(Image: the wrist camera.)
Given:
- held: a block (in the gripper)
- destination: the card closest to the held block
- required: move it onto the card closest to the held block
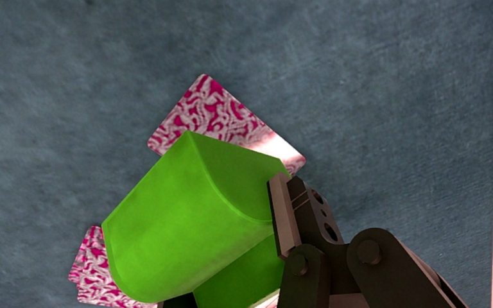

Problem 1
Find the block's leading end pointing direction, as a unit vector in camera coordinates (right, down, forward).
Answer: [-0.43, -0.76, 0.49]
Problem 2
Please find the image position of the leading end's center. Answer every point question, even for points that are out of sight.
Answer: [199, 187]
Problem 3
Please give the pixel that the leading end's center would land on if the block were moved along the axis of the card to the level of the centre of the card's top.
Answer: [203, 149]
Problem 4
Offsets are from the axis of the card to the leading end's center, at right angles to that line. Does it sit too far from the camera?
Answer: No.
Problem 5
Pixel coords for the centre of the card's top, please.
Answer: [230, 153]
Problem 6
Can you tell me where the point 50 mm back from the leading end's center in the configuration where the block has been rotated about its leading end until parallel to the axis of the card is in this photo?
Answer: [188, 274]
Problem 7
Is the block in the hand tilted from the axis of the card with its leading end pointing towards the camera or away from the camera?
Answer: Towards
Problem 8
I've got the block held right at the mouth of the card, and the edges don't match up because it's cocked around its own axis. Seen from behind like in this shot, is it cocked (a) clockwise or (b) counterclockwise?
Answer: b
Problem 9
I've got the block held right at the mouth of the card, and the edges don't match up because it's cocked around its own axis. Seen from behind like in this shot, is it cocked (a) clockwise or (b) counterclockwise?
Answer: b
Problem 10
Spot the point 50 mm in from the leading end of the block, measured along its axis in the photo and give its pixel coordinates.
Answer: [244, 295]
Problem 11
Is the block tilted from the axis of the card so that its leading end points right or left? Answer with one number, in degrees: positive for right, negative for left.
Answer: -22
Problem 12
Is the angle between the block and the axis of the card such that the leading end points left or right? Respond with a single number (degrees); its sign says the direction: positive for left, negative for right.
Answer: +22
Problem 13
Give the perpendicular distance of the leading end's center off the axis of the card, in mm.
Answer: 17 mm
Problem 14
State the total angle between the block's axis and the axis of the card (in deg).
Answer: 37°
